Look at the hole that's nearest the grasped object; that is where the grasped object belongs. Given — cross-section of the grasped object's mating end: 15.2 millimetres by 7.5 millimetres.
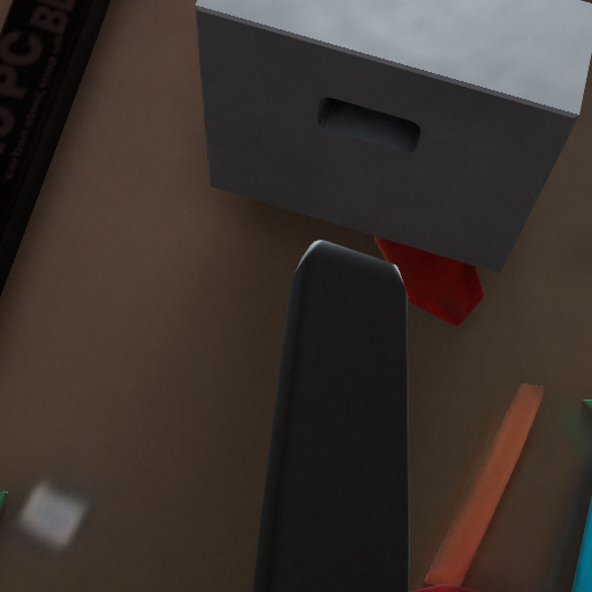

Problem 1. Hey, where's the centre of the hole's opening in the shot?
(368, 125)
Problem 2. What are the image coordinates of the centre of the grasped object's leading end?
(350, 265)
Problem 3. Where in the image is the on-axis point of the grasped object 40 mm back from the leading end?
(332, 559)
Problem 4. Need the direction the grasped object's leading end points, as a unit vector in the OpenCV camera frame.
[0.04, -0.68, 0.73]
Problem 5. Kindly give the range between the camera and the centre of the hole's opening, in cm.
15.6 cm
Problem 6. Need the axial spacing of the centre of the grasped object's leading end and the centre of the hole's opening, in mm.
30.3 mm
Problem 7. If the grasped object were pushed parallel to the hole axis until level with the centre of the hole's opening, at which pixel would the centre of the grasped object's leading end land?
(406, 93)
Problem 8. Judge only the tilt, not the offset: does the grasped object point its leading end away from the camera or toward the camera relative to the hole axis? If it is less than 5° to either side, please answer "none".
Away
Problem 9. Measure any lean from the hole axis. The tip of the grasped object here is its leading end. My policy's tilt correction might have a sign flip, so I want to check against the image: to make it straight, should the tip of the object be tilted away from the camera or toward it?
The tip should be tilted toward the camera.
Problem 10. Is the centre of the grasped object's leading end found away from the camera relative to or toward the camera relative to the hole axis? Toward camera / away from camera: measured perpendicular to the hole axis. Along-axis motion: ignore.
Toward
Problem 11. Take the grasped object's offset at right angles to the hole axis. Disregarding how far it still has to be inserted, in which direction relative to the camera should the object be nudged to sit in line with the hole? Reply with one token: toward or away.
away
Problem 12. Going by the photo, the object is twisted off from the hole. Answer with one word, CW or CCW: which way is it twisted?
CW
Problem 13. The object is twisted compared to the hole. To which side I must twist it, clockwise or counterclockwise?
Counterclockwise
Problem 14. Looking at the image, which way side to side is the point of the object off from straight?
Left
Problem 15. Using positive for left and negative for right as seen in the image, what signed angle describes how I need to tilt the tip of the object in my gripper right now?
-11°
